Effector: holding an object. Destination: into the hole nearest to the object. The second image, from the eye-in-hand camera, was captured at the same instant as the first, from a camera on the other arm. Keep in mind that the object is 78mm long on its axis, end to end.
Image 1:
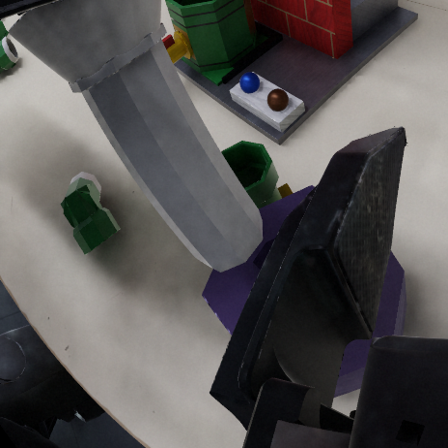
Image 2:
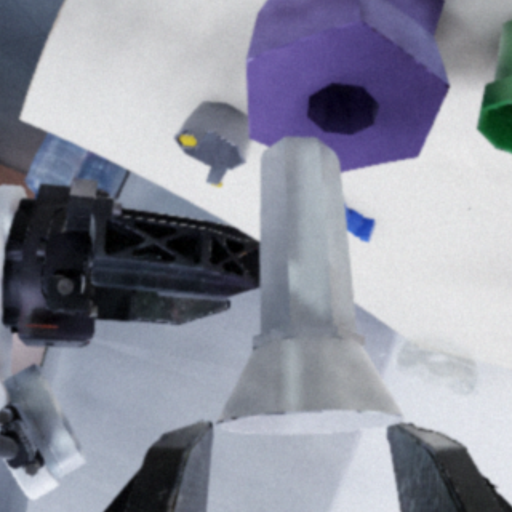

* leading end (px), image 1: (234,242)
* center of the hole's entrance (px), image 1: (280,260)
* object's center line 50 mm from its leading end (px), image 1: (134,92)
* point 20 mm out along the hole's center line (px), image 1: (249,225)
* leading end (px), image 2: (298,159)
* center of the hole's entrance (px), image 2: (342,110)
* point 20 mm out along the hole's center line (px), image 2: (343,149)
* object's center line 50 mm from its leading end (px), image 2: (306,311)
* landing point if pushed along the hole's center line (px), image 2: (302,103)
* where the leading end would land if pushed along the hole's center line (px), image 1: (282,292)

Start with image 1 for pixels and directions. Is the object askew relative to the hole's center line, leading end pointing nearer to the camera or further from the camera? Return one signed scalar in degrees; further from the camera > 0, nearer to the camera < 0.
-4.2

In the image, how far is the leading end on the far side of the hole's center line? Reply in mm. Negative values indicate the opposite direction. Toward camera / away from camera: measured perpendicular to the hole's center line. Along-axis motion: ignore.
-11.6

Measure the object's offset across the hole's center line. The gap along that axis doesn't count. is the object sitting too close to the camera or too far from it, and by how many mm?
too close to the camera, 11.6 mm

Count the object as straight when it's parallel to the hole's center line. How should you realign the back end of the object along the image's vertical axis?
Tilt it down

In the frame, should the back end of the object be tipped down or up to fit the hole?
down

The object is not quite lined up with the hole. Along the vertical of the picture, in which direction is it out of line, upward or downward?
Downward

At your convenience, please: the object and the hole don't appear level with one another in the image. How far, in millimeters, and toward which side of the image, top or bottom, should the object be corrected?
Toward the top, 7.5 mm

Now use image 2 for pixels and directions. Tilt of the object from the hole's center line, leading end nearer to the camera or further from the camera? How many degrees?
nearer, 0.9°
